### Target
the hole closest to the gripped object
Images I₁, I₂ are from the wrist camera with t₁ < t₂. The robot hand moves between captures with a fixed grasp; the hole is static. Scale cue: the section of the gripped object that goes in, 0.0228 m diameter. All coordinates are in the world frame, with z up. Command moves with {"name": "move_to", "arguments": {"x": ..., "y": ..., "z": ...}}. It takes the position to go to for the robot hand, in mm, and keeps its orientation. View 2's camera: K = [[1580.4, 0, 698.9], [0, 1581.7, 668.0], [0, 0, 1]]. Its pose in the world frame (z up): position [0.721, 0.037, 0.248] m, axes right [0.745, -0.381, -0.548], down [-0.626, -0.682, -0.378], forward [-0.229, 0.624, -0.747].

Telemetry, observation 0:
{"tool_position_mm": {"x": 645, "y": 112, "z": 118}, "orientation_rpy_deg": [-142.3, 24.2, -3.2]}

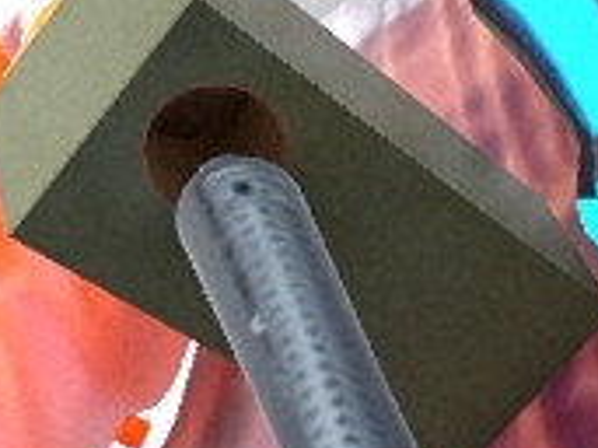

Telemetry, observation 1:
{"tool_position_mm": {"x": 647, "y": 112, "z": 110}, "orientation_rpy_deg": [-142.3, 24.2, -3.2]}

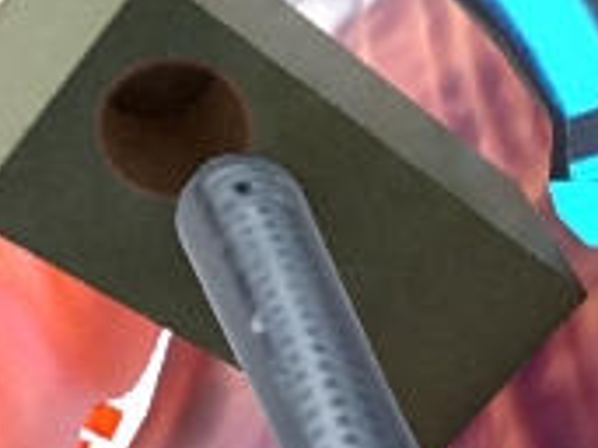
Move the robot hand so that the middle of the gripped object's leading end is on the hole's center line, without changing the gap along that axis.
{"name": "move_to", "arguments": {"x": 649, "y": 112, "z": 123}}

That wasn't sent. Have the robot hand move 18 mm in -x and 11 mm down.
{"name": "move_to", "arguments": {"x": 629, "y": 112, "z": 99}}

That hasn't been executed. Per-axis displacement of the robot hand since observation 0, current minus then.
{"x": 2, "y": 0, "z": -8}

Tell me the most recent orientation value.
[-142.3, 24.2, -3.2]
